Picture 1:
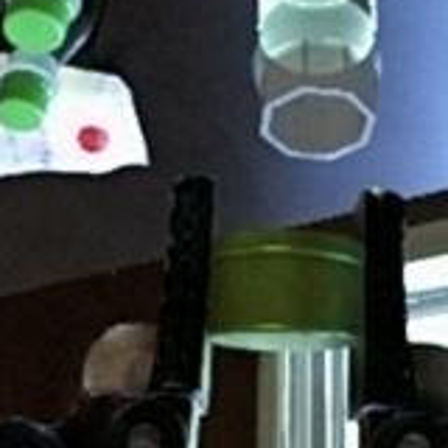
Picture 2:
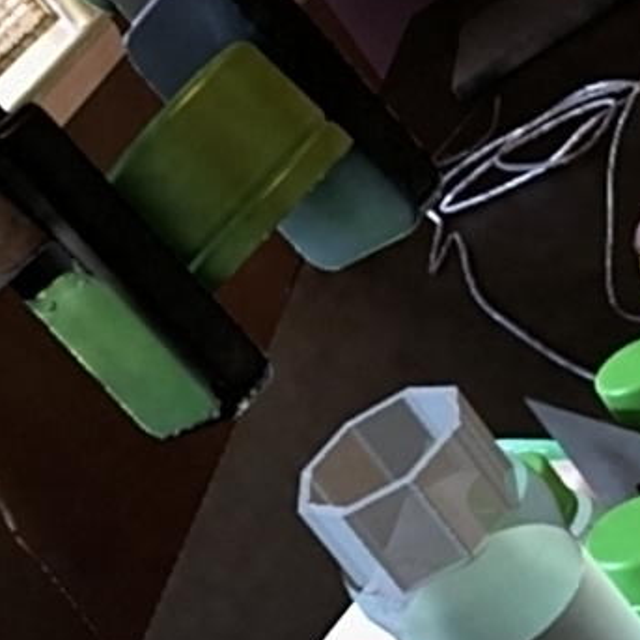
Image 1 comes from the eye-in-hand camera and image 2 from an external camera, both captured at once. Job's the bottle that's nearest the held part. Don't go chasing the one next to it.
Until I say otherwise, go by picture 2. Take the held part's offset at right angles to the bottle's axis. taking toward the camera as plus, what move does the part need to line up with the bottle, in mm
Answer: +3 mm
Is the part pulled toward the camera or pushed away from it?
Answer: pushed
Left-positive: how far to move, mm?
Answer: 4 mm
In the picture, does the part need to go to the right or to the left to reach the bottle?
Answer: It needs to go to the left.
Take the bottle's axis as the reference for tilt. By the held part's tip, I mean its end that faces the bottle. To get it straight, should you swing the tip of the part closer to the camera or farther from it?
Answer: farther
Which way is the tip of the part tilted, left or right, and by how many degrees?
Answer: Right, 9 degrees
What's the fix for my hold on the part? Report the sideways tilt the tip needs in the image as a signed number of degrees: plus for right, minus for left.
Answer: -9°
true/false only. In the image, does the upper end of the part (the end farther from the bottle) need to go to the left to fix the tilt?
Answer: false
